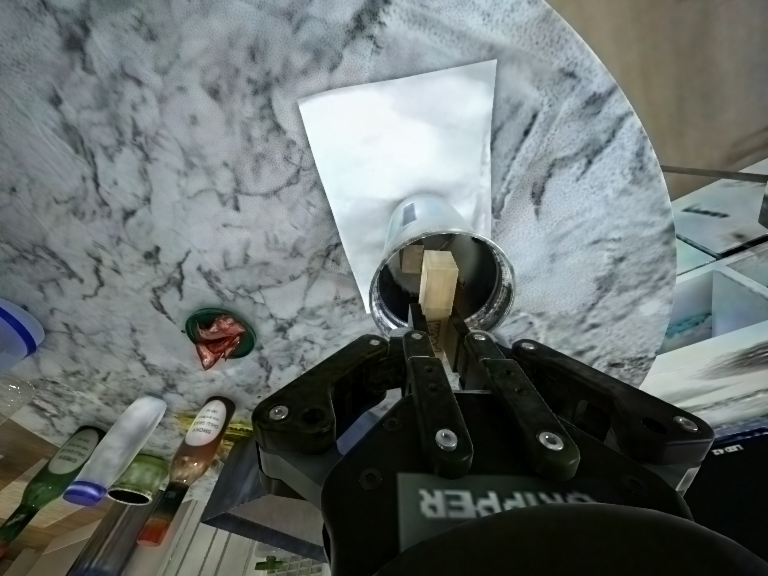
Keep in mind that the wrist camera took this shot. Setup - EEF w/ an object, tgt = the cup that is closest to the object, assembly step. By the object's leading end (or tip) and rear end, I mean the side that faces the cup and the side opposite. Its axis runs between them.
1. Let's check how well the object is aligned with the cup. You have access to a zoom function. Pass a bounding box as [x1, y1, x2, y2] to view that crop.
[310, 140, 580, 410]
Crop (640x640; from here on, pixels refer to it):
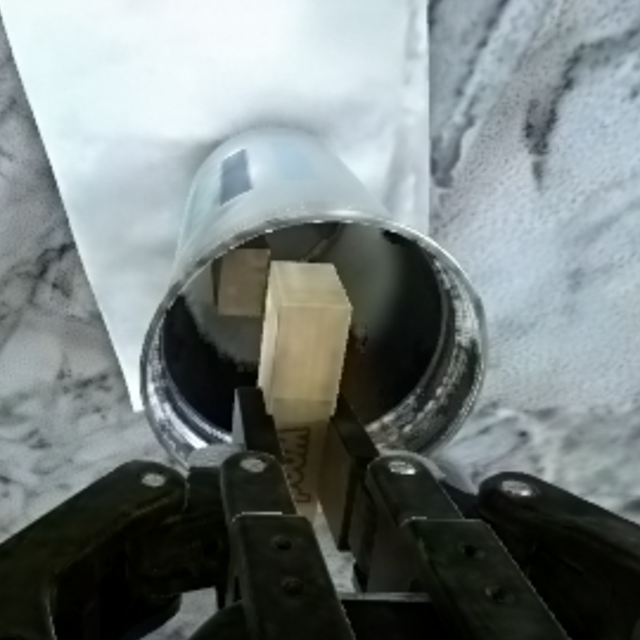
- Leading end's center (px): (284, 396)
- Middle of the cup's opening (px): (311, 381)
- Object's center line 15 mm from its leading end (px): (290, 429)
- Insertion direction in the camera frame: [0.02, -0.57, 0.82]
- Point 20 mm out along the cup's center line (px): (323, 429)
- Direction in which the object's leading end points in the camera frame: [0.04, -0.47, 0.88]
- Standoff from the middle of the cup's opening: 10.9 mm
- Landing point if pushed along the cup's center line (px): (280, 371)
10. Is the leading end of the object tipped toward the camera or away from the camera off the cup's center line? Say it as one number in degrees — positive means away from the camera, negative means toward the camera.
7
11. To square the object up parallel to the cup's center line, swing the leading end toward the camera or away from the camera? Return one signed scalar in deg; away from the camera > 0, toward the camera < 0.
-7
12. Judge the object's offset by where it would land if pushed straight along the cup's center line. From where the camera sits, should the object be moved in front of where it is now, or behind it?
behind
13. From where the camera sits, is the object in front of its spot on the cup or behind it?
in front
